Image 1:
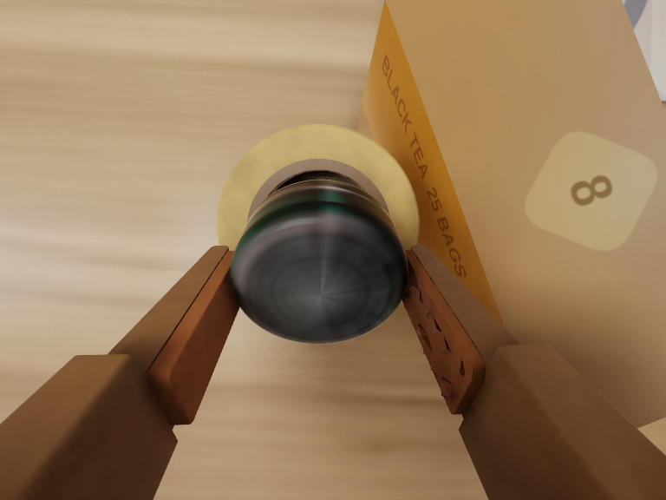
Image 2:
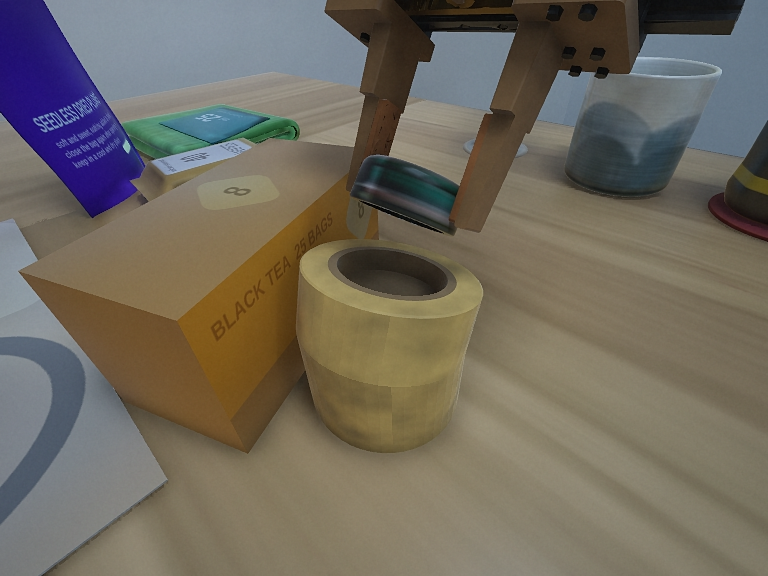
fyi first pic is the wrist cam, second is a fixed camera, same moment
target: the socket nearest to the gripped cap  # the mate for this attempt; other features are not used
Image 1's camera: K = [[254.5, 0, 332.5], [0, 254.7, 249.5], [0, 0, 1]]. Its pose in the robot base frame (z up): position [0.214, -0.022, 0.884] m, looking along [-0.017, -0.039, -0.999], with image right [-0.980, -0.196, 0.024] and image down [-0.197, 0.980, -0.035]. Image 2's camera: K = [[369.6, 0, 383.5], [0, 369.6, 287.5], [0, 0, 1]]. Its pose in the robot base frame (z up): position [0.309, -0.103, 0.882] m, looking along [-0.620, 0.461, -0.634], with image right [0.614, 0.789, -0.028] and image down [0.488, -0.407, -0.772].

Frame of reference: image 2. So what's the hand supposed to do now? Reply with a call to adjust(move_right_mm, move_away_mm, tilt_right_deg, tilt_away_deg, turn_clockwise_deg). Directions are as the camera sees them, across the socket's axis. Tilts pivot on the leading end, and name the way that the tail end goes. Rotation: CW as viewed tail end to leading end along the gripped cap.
adjust(0.2, -0.8, -11, -17, 0)
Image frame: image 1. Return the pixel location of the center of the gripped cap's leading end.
[321, 252]
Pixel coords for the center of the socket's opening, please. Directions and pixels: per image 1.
[319, 234]
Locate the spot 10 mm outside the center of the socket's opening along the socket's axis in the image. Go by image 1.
[319, 241]
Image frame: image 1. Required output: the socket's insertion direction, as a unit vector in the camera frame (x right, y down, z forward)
[-0.04, -0.26, 0.96]
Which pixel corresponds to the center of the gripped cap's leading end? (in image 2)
[401, 217]
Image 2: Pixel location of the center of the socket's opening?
[392, 269]
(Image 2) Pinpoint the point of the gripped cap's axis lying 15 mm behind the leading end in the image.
[416, 178]
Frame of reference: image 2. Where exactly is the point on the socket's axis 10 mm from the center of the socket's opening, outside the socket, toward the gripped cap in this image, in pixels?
[397, 245]
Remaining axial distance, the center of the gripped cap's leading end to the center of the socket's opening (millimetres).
21.0 mm
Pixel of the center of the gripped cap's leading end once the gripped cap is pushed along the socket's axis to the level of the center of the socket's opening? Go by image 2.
[392, 268]
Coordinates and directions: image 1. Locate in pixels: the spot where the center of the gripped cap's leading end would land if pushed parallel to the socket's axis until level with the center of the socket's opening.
[321, 236]
